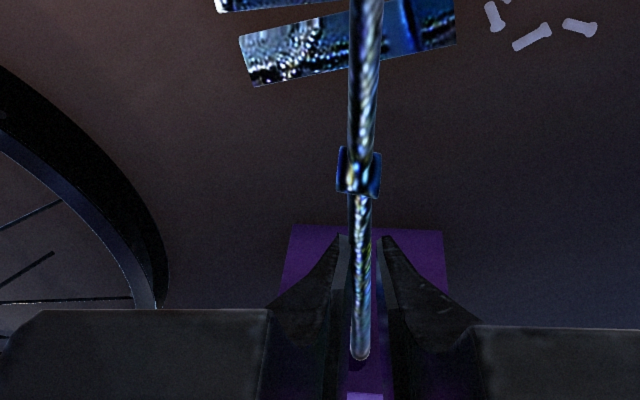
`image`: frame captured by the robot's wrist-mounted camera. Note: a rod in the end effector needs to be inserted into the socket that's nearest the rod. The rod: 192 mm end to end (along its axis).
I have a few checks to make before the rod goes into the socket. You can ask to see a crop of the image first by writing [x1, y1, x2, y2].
[330, 300, 430, 400]
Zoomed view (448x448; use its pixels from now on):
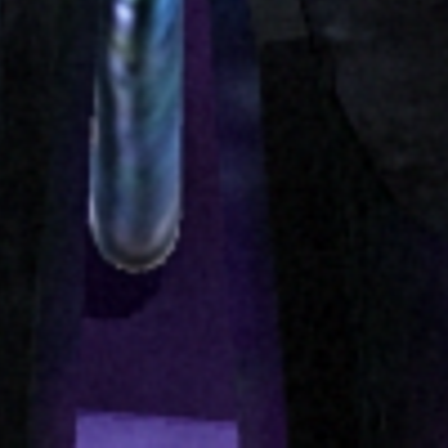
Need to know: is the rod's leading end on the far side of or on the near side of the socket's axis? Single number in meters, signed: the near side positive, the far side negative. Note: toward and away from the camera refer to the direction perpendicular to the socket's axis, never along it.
-0.002
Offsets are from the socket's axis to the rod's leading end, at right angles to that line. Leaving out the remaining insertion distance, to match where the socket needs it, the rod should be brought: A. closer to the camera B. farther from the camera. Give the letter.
A
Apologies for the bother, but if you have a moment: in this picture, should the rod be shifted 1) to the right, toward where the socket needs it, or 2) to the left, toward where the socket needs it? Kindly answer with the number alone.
2
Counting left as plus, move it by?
3 mm
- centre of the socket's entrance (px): [104, 253]
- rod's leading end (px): [135, 222]
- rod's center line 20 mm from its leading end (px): [140, 102]
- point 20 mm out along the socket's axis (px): [103, 135]
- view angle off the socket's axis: 27°
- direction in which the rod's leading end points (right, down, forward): [0.04, 0.71, 0.70]
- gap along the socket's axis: 0.003 m
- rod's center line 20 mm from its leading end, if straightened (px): [137, 100]
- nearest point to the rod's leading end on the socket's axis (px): [104, 238]
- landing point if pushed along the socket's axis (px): [134, 238]
